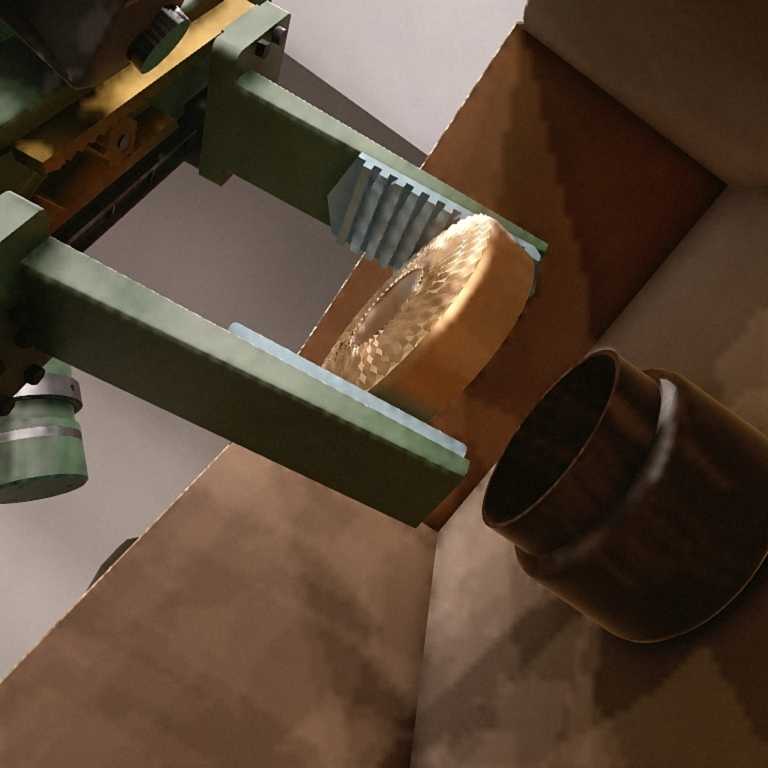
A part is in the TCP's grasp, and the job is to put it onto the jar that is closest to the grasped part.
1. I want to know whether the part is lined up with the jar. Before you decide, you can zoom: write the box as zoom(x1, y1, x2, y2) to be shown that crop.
zoom(308, 210, 768, 670)
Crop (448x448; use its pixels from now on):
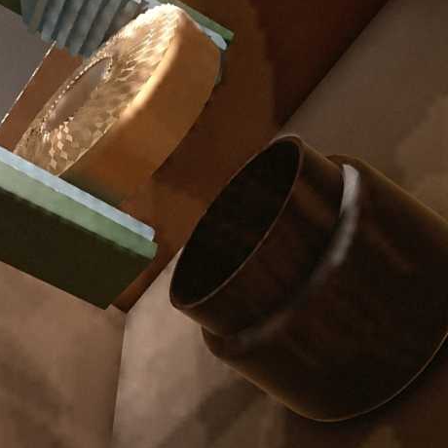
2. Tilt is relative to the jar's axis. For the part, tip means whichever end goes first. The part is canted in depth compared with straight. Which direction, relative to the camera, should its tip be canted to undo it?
Toward the camera
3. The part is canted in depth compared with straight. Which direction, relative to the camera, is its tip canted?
Away from the camera
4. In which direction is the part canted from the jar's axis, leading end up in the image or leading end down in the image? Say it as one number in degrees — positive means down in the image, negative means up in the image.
7
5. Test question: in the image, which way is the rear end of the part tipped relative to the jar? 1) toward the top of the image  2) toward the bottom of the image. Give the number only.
1
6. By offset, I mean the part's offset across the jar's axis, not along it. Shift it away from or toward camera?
Away
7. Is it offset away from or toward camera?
Toward
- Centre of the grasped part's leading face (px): (122, 136)
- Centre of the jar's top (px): (231, 220)
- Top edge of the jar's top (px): (293, 135)
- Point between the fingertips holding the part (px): (170, 158)
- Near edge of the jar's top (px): (262, 243)
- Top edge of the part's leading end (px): (207, 40)
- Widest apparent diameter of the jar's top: 211 px
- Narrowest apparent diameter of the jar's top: 65 px
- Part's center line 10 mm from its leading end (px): (89, 106)
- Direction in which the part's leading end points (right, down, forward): [0.73, 0.62, 0.29]
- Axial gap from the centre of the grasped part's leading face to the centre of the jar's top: 31.4 mm
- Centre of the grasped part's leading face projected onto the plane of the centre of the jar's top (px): (238, 217)
